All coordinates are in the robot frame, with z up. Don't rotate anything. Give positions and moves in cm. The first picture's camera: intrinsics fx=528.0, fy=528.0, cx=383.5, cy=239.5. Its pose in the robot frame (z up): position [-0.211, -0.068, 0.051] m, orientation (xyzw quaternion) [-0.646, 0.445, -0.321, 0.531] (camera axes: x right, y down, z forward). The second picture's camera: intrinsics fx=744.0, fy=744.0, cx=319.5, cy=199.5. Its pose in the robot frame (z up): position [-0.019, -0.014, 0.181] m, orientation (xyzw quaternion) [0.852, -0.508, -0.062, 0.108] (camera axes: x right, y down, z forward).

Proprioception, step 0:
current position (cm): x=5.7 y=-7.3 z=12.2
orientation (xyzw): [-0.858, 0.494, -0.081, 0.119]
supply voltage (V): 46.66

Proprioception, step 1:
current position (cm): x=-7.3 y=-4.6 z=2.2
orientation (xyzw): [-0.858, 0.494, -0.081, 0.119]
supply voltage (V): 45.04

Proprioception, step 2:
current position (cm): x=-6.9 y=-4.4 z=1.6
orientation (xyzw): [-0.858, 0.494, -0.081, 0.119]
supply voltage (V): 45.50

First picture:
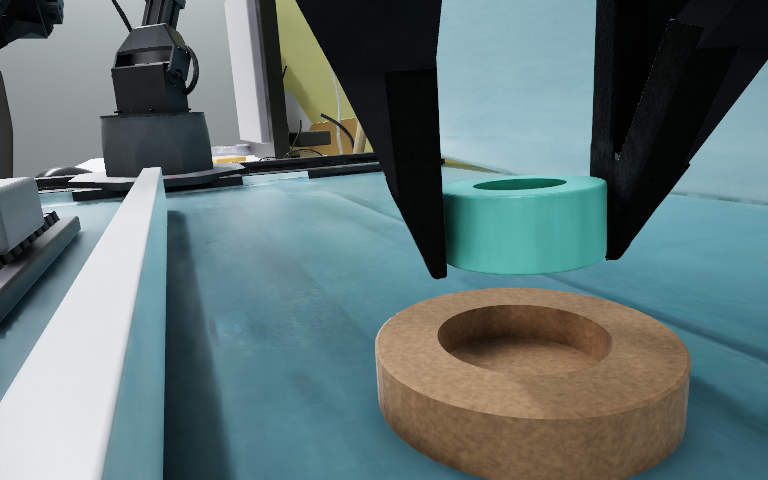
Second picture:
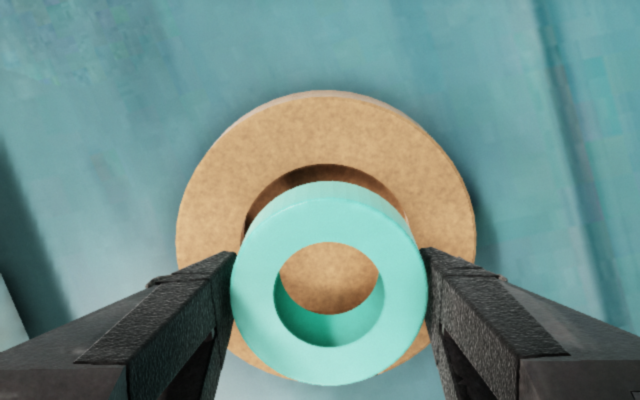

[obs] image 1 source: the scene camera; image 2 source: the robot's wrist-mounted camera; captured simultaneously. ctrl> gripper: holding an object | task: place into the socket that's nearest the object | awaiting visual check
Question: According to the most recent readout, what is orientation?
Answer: [-0.858, 0.494, -0.081, 0.119]

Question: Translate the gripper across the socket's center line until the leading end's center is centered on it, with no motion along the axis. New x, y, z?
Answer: x=-7.1 y=-4.5 z=1.6

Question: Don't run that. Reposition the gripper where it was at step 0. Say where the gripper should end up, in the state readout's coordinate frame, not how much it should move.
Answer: x=5.7 y=-7.3 z=12.2
